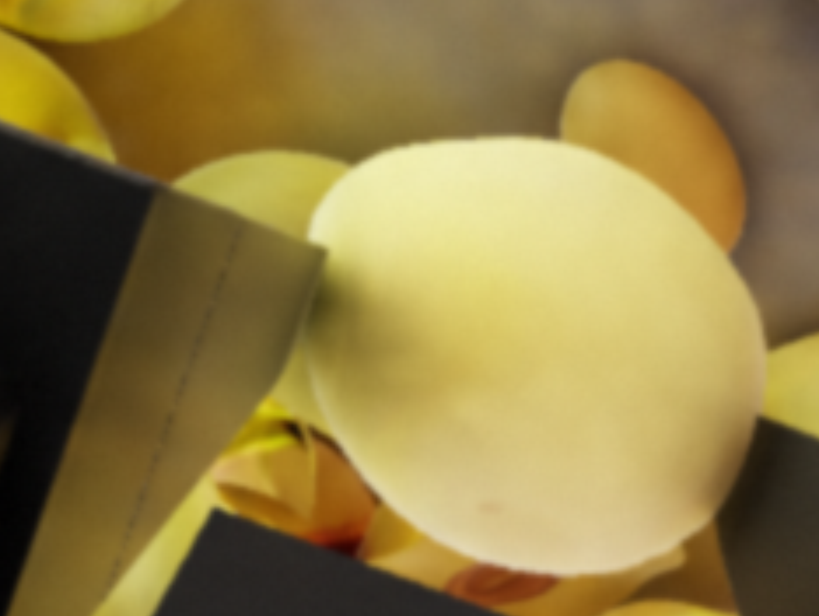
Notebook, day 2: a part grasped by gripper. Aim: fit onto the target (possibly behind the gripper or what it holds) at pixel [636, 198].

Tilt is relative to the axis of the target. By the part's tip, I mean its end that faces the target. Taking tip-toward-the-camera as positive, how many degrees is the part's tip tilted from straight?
8 degrees

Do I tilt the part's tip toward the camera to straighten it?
No.

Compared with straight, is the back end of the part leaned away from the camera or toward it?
Away from the camera

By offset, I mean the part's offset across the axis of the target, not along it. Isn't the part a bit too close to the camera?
No

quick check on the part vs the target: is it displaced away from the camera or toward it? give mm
away from the camera, 7.1 mm

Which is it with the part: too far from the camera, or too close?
Too far from the camera, 7.1 mm.

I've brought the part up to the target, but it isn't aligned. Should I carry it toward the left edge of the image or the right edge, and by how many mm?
The right edge, 5.5 mm

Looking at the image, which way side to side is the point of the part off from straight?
Left

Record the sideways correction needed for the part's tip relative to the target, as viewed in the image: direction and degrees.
Right, 12°
